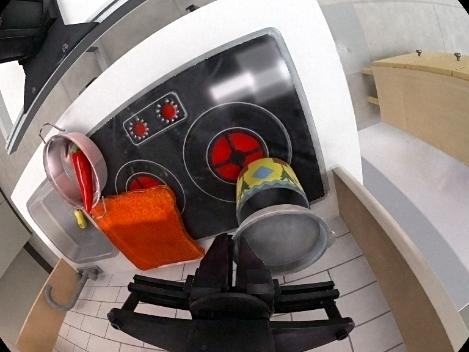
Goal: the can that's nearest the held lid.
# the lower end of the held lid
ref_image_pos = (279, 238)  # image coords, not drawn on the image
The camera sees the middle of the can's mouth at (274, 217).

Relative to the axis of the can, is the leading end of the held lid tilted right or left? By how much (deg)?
right, 1°
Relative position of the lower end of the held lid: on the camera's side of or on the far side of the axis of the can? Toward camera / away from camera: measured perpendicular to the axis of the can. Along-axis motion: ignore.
camera's side
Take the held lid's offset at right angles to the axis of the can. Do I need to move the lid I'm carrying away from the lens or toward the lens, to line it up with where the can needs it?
I need to move it away from the lens.
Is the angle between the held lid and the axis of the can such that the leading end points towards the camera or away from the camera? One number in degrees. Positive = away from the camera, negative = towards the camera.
1
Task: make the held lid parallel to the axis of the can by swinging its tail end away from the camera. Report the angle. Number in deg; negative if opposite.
1
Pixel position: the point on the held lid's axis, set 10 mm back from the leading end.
(281, 250)
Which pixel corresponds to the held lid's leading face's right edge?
(321, 228)
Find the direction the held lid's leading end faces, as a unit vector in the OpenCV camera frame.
[0.03, -0.49, 0.87]
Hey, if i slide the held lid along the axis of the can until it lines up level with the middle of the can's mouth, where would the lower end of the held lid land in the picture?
(272, 206)
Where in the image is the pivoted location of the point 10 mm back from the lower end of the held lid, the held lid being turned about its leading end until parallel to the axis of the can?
(281, 250)
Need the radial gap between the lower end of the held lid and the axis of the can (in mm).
12 mm
